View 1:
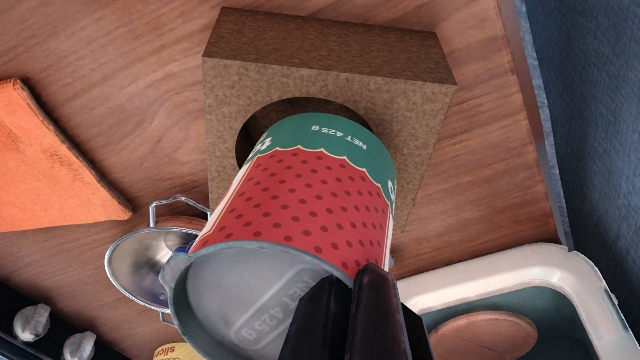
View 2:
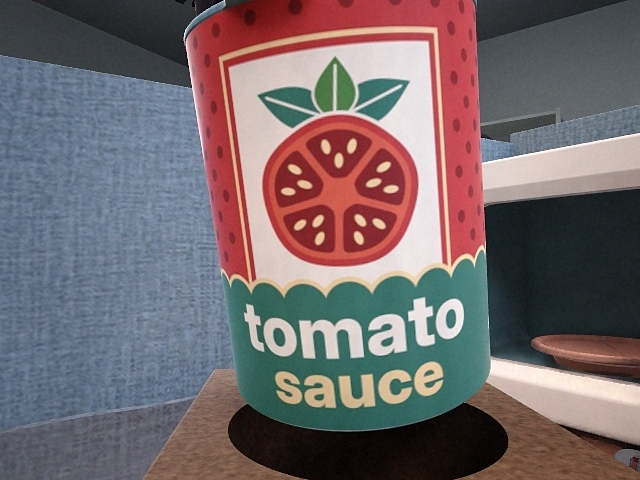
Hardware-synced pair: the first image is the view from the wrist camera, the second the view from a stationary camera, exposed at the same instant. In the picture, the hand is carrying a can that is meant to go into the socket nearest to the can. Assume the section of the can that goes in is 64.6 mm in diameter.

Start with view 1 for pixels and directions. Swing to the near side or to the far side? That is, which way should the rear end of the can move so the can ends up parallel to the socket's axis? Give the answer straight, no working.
far side
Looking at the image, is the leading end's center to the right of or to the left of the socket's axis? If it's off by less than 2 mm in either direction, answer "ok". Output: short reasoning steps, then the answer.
Leading end at (322, 178), socket at (306, 157)
Gap along the axis ≈ 12.8 mm
Pushed straight in, it lands at (322, 159)
Its miss has a component of 15.8 px right
Scale that way ≈ 2.17 px/mm
Offset = 15.8 / 2.17 = 7.3 mm
Answer: right
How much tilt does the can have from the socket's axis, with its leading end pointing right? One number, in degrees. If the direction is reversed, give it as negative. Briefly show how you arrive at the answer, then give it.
Leading end at (322, 178)
50 mm back along its center line: (296, 255)
If it were straight, that would be at (322, 271)
The difference has a component of 26.7 px left
At about 2.81 px/mm, that's 26.7 / 2.81 = 9.5 mm
Its rear end leans asin(9.5 / 50) = 11° that way, so its leading end points right
Answer: 11
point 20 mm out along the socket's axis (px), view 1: (305, 187)
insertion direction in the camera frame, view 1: [0.00, -0.68, 0.74]
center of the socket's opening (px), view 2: (363, 420)
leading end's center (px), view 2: (359, 360)
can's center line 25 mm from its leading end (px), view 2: (350, 268)
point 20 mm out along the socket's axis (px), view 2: (363, 337)
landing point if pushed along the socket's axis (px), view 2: (359, 410)
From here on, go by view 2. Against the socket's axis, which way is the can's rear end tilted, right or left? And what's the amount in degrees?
5° left
